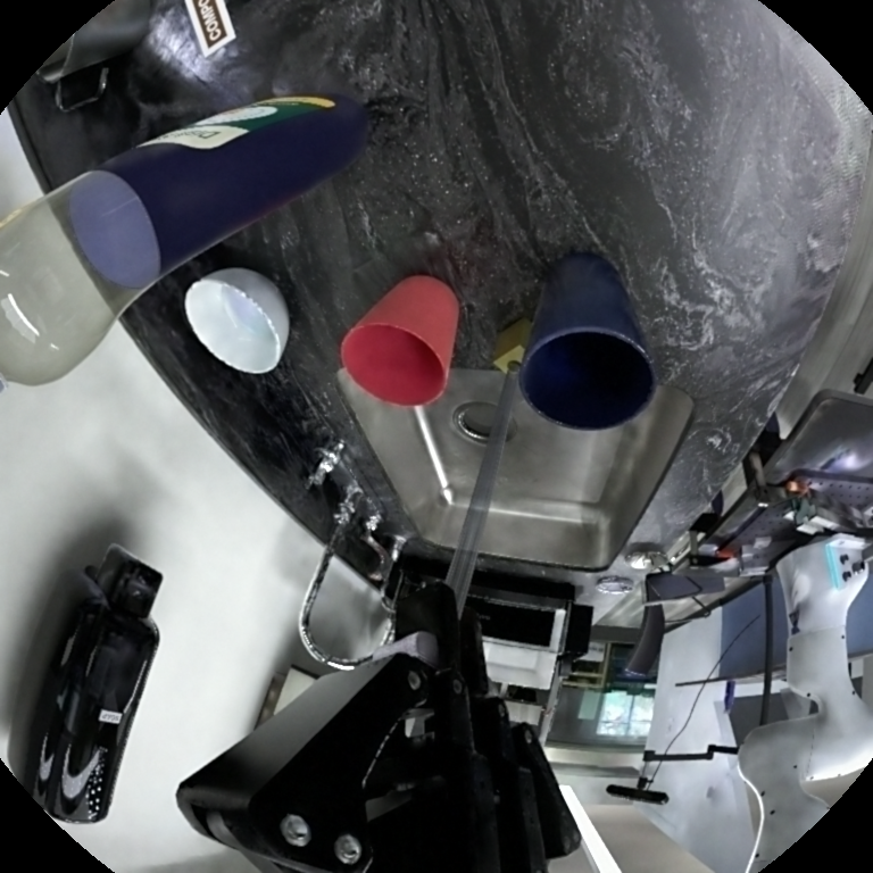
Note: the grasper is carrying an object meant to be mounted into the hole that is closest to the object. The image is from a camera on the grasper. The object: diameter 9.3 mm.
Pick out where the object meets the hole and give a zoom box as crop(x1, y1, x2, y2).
crop(430, 320, 550, 440)
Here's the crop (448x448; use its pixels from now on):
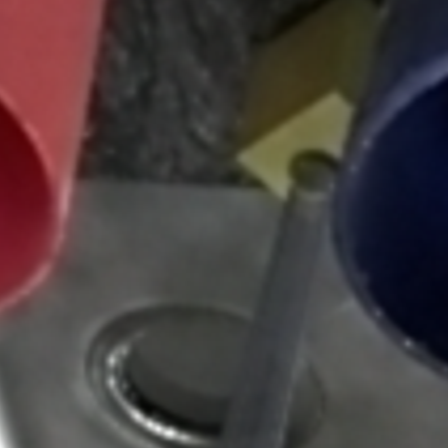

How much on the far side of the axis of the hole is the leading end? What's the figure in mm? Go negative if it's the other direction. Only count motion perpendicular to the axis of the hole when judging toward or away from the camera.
2

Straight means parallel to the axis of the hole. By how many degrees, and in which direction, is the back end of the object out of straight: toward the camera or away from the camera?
17°, toward the camera

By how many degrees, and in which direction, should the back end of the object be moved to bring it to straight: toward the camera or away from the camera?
17°, away from the camera

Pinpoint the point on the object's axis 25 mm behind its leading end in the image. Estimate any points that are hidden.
(300, 236)

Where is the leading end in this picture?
(313, 181)

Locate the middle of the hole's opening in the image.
(315, 171)

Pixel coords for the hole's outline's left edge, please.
(287, 165)

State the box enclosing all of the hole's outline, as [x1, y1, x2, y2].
[287, 149, 344, 193]

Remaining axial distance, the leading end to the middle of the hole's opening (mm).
1 mm

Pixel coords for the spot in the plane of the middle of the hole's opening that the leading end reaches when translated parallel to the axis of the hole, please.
(314, 176)

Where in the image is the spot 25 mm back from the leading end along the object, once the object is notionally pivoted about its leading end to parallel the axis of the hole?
(296, 266)

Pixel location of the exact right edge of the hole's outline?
(344, 177)

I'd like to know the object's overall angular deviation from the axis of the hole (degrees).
17°
